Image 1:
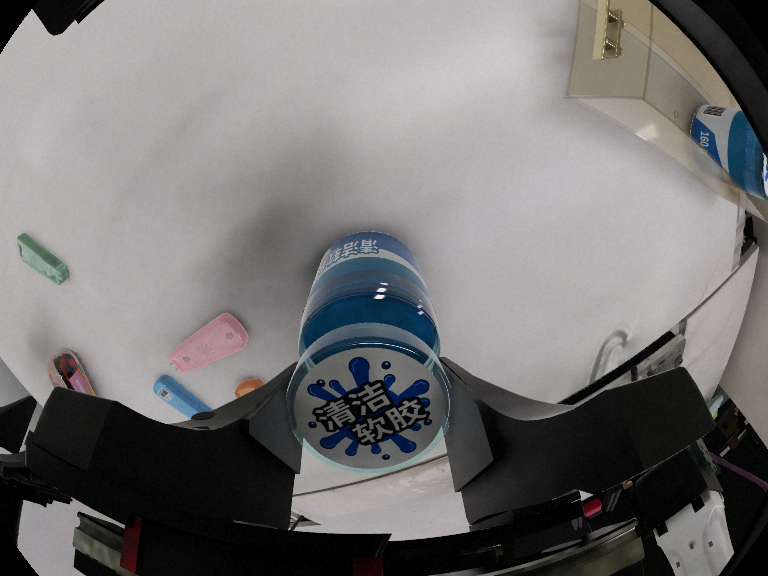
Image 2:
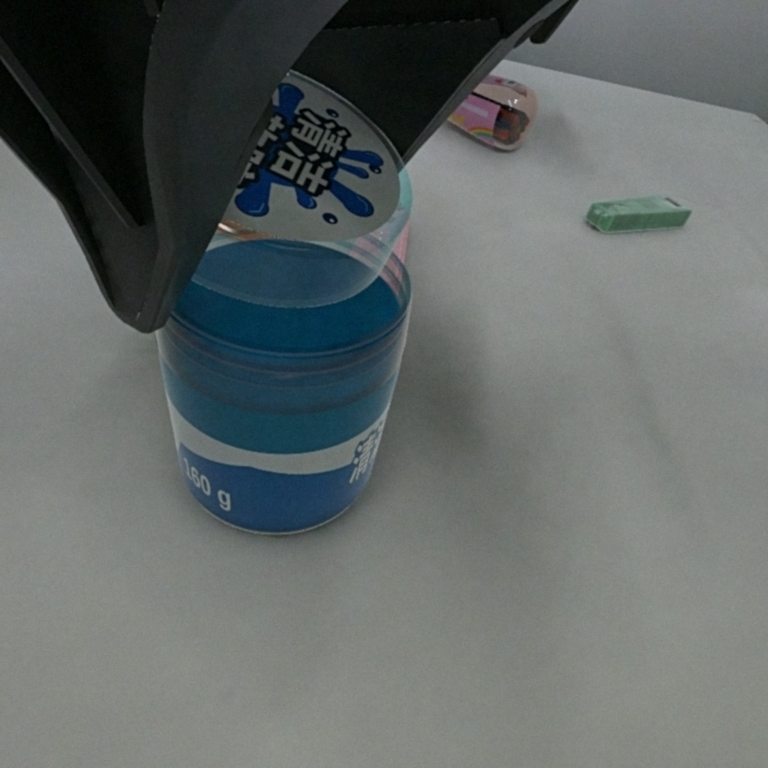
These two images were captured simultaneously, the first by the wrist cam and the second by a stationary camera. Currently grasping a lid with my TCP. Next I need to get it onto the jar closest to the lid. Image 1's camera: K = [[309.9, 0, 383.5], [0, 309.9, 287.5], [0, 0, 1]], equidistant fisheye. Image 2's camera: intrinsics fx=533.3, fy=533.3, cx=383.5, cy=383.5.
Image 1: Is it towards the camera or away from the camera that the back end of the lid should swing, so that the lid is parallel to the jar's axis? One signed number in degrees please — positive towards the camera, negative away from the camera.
-17
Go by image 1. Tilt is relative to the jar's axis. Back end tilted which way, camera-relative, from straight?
Toward the camera.
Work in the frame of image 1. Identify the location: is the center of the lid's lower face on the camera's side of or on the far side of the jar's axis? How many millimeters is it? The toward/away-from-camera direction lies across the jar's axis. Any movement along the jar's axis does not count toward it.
Far side, 10 mm
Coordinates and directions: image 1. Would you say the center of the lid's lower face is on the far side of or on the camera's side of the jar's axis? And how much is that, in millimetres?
Far side, 10 mm
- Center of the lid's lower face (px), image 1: [369, 395]
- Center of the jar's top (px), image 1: [369, 356]
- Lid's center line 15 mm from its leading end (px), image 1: [369, 415]
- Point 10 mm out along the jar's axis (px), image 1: [370, 372]
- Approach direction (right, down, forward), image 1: [-0.05, -0.49, 0.87]
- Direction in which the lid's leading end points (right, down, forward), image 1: [-0.05, -0.21, 0.98]
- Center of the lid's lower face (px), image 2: [262, 199]
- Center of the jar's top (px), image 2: [288, 268]
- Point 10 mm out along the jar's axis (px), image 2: [290, 232]
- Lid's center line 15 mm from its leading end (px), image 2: [277, 145]
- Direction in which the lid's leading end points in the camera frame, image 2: [-0.39, 0.52, 0.76]
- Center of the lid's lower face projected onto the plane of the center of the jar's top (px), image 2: [262, 251]
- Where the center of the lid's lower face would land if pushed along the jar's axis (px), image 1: [368, 372]
